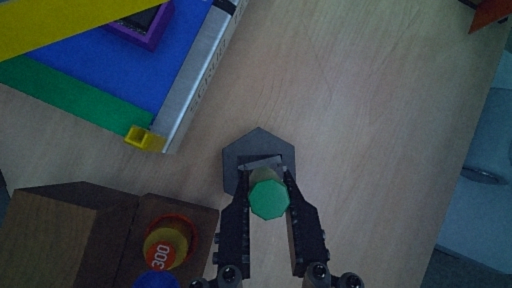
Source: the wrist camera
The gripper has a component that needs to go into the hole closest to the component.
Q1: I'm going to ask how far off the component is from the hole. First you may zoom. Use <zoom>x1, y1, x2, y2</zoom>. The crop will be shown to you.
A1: <zoom>210, 110, 370, 270</zoom>
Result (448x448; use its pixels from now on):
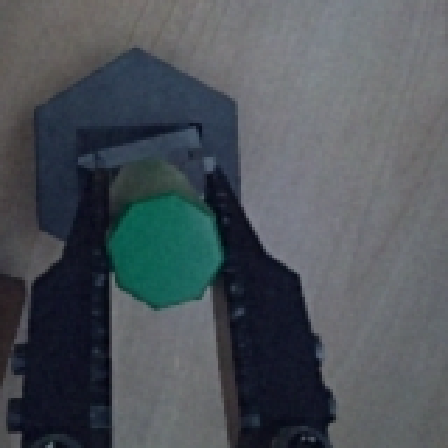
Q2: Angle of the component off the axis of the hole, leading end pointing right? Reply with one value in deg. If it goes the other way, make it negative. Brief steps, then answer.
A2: Leading end at (144, 175)
50 mm back along its center line: (151, 197)
If it were straight, that would be at (175, 187)
The difference has a component of 24.1 px left
At about 3.72 px/mm, that's 24.1 / 3.72 = 6.5 mm
Its tail end leans asin(6.5 / 50) = 7° that way, so its leading end points right
Answer: 7
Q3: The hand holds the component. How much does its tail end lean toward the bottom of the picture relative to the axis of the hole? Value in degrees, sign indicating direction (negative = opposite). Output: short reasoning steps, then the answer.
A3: Leading end at (144, 175)
50 mm back along its center line: (151, 197)
If it were straight, that would be at (175, 187)
The difference has a component of 10.1 px toward the bottom of the picture
At about 3.8 px/mm, that's 10.1 / 3.8 = 2.7 mm
Its tail end leans asin(2.7 / 50) = 3° that way, so its leading end points toward the top of the picture
Answer: 3
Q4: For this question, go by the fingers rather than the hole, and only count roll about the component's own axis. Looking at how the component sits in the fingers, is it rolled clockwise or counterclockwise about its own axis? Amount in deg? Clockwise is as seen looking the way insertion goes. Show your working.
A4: Across its leading end, its midline runs from (84, 190) to (204, 160)
Square in the fingers, that would run from (82, 177) to (206, 174)
So it's rolled about 13° counterclockwise
Answer: counterclockwise, 13°
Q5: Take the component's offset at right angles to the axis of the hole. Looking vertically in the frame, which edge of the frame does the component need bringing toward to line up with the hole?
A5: The top edge
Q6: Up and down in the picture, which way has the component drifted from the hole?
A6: Down
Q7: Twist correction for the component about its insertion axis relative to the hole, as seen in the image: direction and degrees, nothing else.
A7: clockwise 12°
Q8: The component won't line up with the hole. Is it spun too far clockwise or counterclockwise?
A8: It's spun 12° too far counterclockwise.
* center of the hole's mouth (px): (140, 163)
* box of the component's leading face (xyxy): [75, 125, 213, 225]
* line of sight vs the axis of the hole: 10°
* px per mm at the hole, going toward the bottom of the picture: 3.0
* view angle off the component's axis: 7°
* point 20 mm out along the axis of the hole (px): (151, 166)
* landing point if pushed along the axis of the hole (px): (142, 174)
